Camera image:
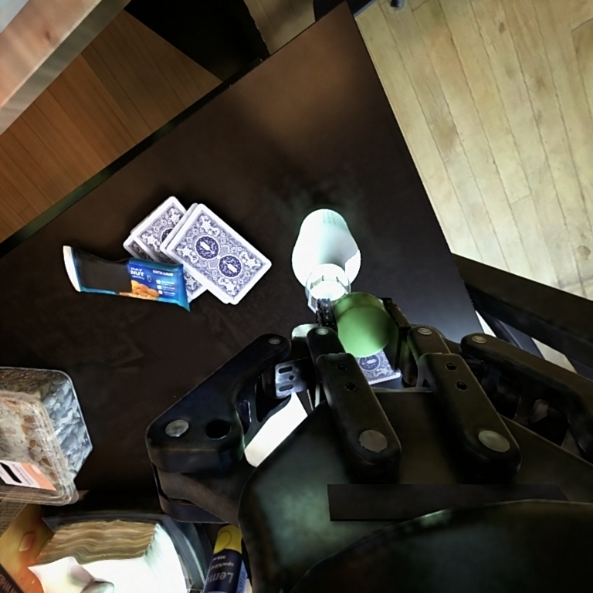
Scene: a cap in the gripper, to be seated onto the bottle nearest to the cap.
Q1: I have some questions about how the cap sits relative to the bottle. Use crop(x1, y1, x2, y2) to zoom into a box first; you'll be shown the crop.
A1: crop(300, 240, 440, 380)
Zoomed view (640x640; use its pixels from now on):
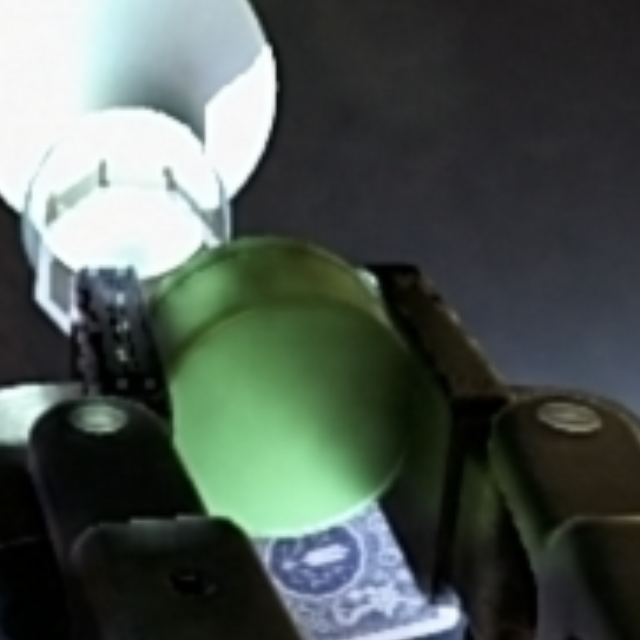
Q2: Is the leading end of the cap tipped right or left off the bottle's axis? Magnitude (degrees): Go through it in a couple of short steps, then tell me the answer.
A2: Leading end at (257, 354)
10 mm back along its center line: (274, 396)
If it were straight, that would be at (268, 399)
The difference has a component of 6.9 px right
At about 9.94 px/mm, that's 6.9 / 9.94 = 0.7 mm
Its tail end leans asin(0.7 / 10) = 4° that way, so its leading end points left
Final answer: left, 4 deg
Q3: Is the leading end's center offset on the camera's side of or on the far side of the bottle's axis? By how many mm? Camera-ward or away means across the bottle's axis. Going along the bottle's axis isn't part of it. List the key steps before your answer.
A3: Leading end at (257, 354), bottle at (128, 273)
Gap along the axis ≈ 11.7 mm
Pushed straight on, it lands at (246, 307)
Its miss has a component of 50.5 px away from the camera
Scale that way ≈ 7.83 px/mm
Offset = 50.5 / 7.83 = 6.4 mm
Final answer: far side, 6.4 mm
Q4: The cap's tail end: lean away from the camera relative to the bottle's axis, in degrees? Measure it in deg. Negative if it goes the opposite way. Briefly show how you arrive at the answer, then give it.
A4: If it were straight, the cap would be seen about 28° from end-on
It's seen about 27° from end-on
Its tail end leans 28 - 27 = 1° towards the camera, so its leading end points away from the camera
Final answer: -1
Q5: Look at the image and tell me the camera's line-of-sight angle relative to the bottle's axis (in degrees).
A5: 25 deg
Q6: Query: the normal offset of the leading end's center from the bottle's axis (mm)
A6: 14.3 mm
